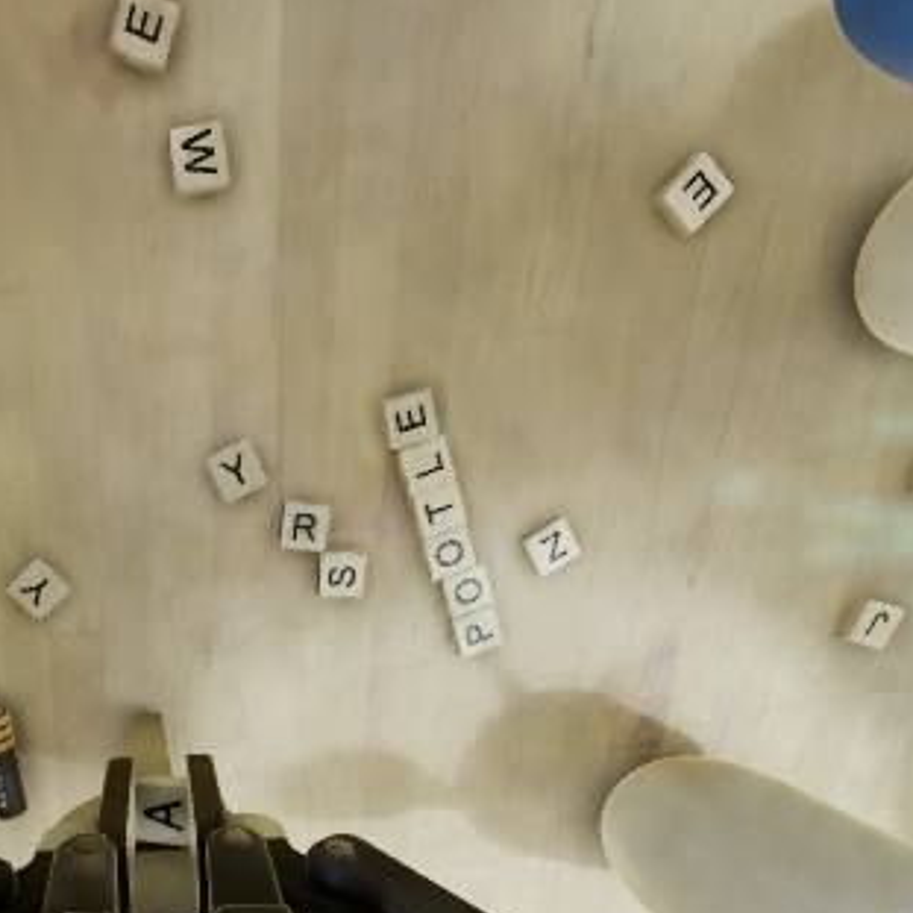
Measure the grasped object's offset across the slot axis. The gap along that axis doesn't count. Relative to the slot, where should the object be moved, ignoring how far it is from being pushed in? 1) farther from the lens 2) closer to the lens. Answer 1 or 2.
1
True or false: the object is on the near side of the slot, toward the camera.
True
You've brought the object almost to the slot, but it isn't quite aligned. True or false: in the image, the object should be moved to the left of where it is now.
True
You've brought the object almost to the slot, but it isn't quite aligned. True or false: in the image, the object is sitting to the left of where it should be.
False
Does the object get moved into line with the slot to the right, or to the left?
left
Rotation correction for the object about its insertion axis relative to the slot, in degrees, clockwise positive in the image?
-13
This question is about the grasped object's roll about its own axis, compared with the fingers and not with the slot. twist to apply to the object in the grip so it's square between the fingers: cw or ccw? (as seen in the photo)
ccw
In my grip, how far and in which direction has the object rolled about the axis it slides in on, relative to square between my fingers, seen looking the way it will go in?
13° clockwise
